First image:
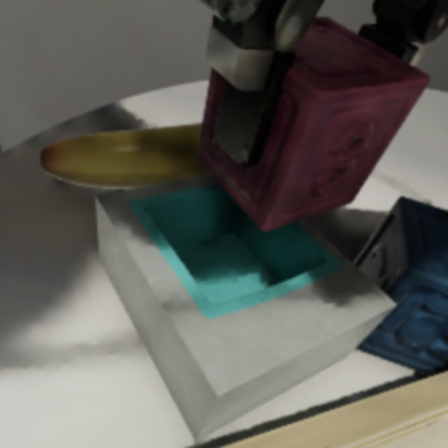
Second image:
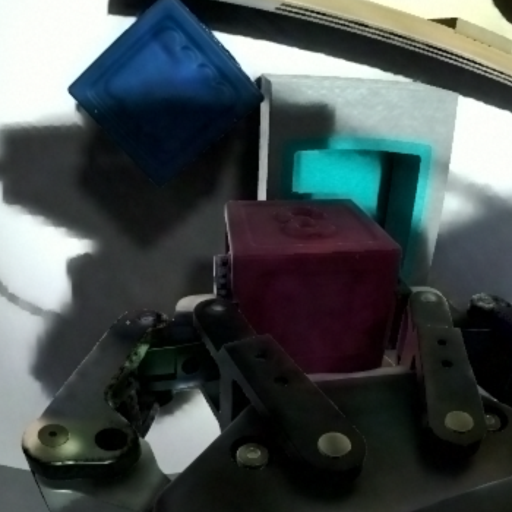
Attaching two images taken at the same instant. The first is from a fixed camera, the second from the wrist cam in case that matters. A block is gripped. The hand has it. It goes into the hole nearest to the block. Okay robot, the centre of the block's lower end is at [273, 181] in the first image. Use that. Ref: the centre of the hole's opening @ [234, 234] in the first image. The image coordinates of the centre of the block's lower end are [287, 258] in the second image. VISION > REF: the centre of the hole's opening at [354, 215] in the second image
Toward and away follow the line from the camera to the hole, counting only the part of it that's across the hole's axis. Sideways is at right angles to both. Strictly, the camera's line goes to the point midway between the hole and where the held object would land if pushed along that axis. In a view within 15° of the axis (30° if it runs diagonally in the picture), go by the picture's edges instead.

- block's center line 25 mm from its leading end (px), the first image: [293, 128]
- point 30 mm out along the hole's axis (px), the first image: [255, 169]
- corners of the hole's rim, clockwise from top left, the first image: [141, 205], [248, 184], [330, 264], [214, 307]
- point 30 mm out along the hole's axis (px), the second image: [374, 244]
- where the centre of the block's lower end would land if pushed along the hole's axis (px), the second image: [284, 248]
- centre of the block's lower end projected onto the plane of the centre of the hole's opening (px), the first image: [266, 199]
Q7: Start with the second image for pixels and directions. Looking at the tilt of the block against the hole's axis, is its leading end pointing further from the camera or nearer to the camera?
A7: further
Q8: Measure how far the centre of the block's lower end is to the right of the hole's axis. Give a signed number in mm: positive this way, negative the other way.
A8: -34
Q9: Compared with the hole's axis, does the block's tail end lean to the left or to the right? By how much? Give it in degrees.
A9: 3° right
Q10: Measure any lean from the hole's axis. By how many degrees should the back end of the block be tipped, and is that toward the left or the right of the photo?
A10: 3°, toward the left.
